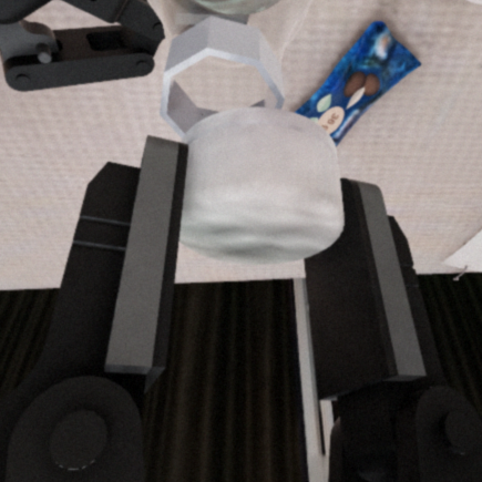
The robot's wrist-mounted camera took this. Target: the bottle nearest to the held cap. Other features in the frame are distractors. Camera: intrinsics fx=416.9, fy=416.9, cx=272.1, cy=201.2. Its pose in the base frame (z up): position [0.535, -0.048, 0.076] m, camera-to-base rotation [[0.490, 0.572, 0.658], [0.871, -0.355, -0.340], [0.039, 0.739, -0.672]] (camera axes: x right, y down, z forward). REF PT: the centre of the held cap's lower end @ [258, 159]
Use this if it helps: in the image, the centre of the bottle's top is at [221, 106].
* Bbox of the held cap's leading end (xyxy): [178, 106, 336, 198]
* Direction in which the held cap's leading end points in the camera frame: [-0.01, -0.87, 0.49]
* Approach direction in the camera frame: [-0.04, -0.74, 0.67]
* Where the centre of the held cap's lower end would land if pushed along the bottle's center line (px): [257, 128]
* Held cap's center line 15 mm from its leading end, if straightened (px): [259, 216]
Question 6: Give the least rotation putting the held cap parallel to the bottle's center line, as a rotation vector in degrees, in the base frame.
[-8, -10, 0]
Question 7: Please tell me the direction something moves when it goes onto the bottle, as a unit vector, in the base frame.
[0.00, 0.00, -1.00]
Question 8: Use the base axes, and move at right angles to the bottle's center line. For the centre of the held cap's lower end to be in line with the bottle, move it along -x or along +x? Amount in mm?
-x, 9 mm
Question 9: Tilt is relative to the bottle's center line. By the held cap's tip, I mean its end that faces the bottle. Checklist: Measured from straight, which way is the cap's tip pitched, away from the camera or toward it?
The tip is pitched 13° toward the camera.
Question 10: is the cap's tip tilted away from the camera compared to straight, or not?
no
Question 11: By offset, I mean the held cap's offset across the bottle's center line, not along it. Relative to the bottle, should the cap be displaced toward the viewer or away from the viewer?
Toward the viewer
